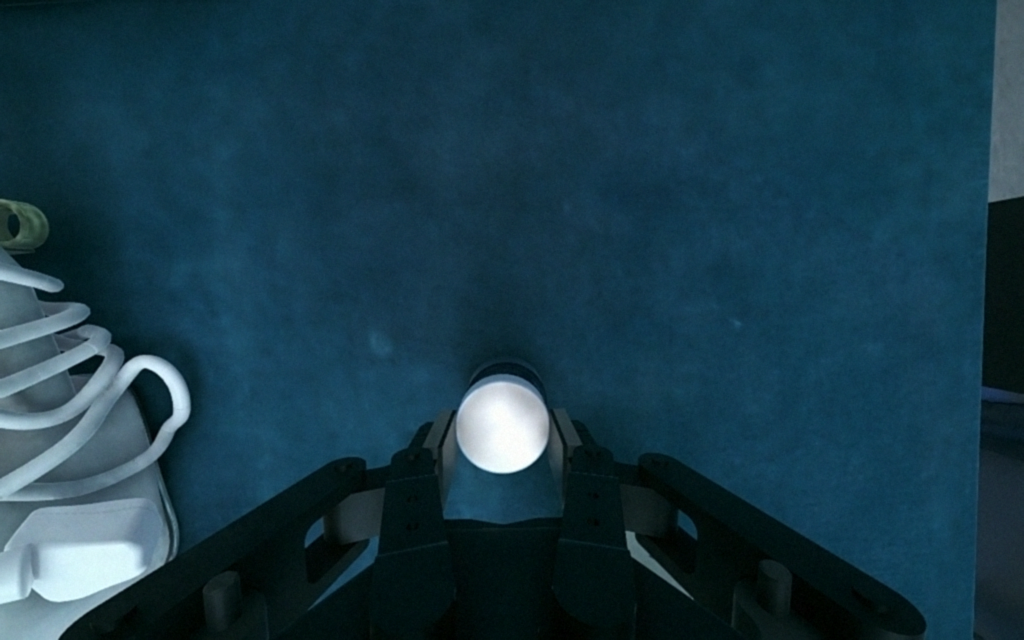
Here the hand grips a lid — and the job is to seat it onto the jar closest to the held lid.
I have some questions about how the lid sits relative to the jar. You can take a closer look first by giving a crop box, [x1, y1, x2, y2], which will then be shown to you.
[450, 320, 590, 460]
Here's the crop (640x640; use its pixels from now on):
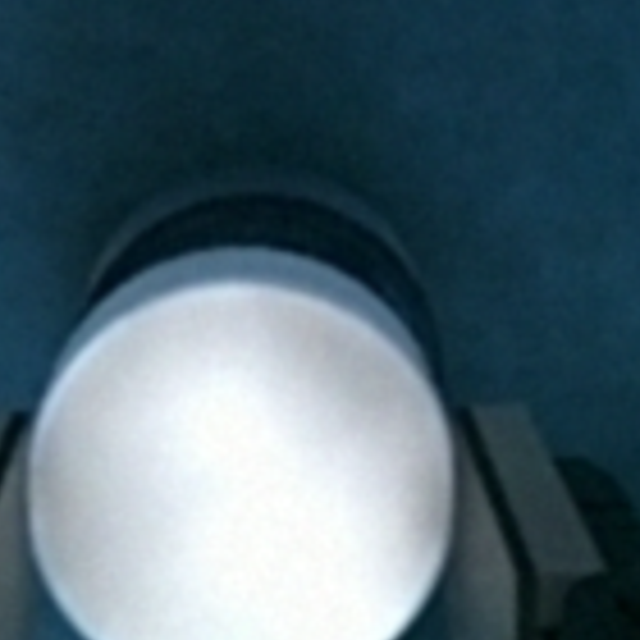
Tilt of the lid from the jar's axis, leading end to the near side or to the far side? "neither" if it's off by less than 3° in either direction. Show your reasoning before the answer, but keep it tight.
If it were straight, the lid would be seen about 20° from end-on
It's seen about 20° from end-on
Its back end leans 20 - 20 = 0°
Final answer: neither
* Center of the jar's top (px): [259, 412]
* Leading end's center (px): [242, 447]
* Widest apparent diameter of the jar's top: 349 px
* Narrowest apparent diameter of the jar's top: 335 px
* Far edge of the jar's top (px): [267, 581]
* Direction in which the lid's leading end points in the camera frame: [-0.02, -0.08, 1.00]
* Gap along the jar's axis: 8.9 mm
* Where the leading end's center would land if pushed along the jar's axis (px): [241, 416]
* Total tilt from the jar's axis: 1°
